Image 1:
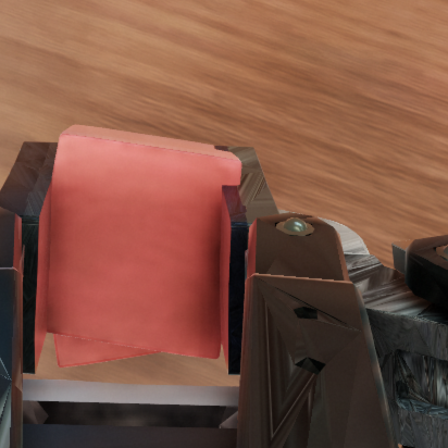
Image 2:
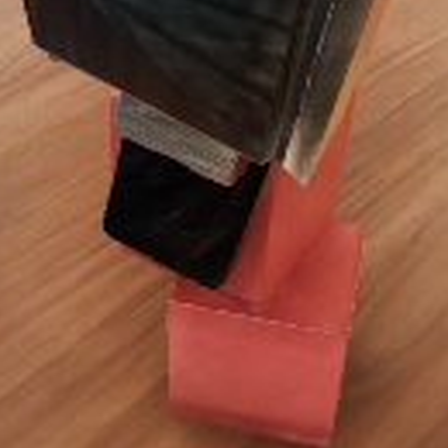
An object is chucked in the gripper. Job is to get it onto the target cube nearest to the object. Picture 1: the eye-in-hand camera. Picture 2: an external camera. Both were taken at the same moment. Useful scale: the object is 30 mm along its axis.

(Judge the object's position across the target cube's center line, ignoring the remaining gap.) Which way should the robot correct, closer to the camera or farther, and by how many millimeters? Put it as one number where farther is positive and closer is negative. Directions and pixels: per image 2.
-5.3 mm

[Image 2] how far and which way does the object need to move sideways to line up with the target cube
8.3 mm right

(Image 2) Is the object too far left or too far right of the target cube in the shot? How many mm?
Left, 8.3 mm

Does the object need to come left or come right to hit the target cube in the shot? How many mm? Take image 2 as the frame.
Right, 8.3 mm

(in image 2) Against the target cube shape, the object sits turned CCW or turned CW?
CW
